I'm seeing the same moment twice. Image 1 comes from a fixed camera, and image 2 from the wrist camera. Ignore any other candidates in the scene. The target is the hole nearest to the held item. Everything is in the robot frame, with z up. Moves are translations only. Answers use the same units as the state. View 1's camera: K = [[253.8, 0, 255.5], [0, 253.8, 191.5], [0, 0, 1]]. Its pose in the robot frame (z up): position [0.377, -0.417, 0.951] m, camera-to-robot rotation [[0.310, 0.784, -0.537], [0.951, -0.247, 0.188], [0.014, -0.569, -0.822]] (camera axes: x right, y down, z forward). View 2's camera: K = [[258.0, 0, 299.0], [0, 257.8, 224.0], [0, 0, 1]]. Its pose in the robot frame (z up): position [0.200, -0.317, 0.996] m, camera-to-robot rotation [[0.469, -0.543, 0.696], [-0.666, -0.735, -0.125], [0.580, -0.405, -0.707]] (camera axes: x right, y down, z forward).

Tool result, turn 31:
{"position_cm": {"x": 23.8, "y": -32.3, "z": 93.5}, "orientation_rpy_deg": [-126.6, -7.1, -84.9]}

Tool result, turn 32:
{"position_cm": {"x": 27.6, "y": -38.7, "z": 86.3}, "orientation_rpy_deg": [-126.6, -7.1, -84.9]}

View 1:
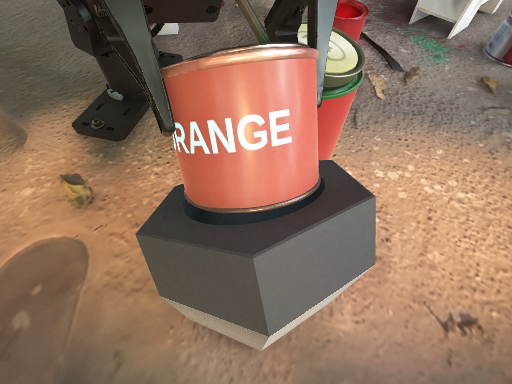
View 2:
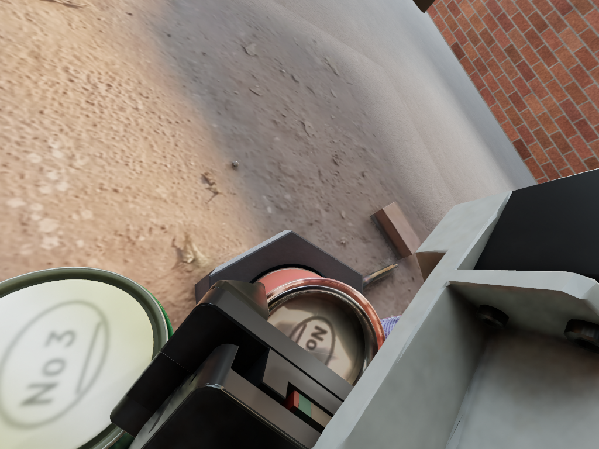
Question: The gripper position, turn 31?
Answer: {"x": 23.8, "y": -32.3, "z": 93.5}

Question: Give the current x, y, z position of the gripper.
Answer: {"x": 27.6, "y": -38.7, "z": 86.3}
